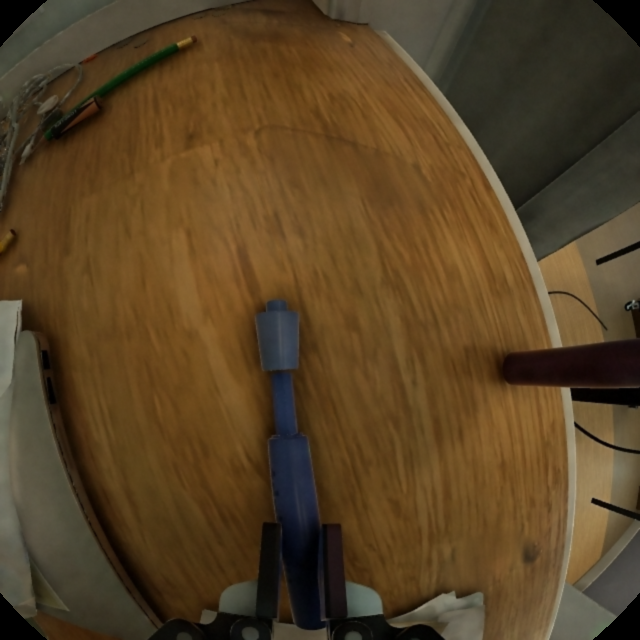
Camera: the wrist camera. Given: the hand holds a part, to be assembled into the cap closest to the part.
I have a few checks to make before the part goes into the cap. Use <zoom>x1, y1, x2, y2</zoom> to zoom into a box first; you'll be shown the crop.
<zoom>200, 330, 320, 450</zoom>
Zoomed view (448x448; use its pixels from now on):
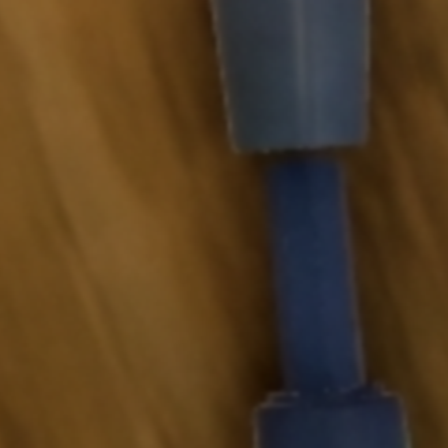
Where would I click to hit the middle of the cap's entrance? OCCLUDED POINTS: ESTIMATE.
(299, 147)
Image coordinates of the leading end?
(304, 165)
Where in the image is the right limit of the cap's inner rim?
(360, 143)
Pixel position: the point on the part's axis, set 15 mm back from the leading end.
(316, 298)
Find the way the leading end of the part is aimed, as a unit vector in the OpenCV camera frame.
[-0.11, -0.94, 0.34]
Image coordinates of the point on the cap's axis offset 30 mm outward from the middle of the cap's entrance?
(321, 414)
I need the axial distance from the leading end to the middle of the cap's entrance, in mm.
2.1
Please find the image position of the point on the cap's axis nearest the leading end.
(301, 167)
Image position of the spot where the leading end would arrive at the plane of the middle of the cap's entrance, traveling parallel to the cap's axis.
(302, 146)
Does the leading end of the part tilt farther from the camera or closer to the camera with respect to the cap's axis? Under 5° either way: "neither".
farther
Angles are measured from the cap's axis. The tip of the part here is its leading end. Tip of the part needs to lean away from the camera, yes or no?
No
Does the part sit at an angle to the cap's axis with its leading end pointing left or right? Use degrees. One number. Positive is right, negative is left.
-1
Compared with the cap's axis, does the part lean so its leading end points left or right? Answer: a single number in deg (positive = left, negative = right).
+1
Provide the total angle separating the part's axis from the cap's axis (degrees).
12
